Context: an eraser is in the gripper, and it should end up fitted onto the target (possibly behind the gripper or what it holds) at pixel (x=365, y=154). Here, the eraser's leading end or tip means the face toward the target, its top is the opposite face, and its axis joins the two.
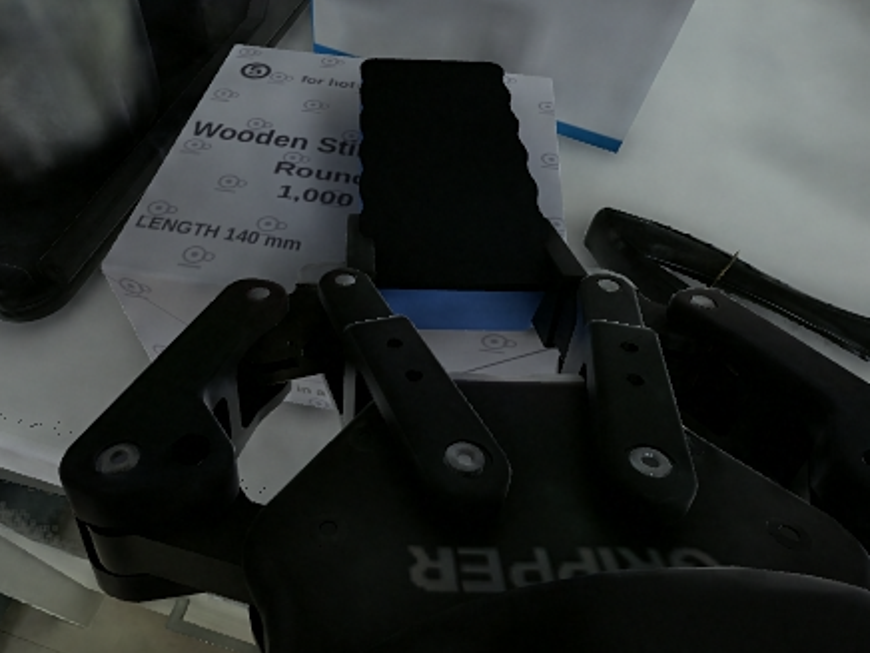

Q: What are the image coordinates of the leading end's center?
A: (434, 203)
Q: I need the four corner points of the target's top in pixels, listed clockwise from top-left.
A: (234, 41), (552, 75), (579, 340), (94, 269)
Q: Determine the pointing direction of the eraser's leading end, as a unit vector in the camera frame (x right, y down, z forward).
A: [-0.03, 0.62, 0.79]
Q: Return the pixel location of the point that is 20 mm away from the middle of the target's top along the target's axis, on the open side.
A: (367, 107)
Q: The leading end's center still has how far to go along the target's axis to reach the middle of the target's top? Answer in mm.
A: 1.8 mm
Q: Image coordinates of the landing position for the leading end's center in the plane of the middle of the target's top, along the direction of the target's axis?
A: (433, 207)
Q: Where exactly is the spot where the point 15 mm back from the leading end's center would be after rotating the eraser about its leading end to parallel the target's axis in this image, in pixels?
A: (440, 168)
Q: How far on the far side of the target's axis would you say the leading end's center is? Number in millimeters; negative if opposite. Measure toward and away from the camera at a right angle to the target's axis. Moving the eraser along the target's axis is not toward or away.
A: -25.3
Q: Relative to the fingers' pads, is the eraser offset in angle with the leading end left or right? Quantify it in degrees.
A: 0 deg
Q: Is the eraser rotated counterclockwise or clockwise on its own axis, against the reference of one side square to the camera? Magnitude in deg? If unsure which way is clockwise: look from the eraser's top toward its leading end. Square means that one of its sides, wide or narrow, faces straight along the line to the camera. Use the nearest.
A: 11 deg counterclockwise
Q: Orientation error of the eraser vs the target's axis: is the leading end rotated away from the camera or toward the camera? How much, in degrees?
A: 1 deg away
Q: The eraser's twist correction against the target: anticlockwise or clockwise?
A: The twist correction is clockwise.
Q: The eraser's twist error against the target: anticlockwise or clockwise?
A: The twist error is anticlockwise.
